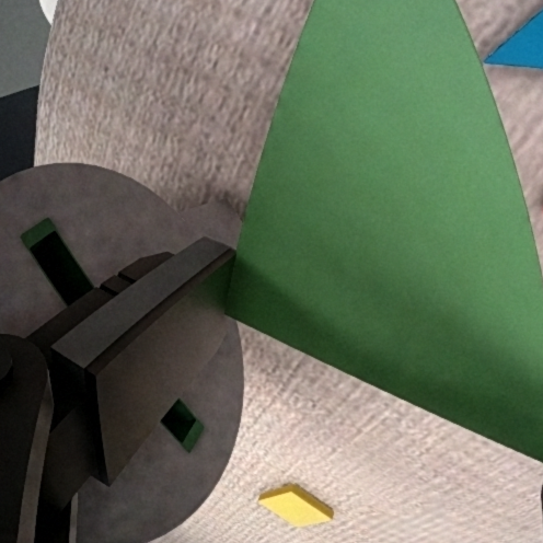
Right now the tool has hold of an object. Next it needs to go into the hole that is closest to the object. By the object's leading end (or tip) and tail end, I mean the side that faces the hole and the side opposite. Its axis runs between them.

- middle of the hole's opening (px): [116, 344]
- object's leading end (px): [230, 304]
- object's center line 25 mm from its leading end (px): [354, 267]
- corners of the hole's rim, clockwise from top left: [29, 248], [55, 230], [196, 419], [182, 443]
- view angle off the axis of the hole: 34°
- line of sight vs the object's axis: 50°
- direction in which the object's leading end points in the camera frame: [-0.89, 0.18, 0.42]
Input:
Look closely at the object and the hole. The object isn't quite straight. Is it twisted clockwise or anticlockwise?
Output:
clockwise
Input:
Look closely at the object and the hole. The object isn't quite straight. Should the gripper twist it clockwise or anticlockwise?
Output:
anticlockwise
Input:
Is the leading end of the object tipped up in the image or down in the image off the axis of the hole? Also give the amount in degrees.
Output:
1° up
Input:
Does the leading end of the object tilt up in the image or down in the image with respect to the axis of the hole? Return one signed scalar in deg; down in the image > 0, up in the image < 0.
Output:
-1
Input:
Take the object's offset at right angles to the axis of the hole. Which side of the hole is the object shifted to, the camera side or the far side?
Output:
The far side, 2.9 mm.
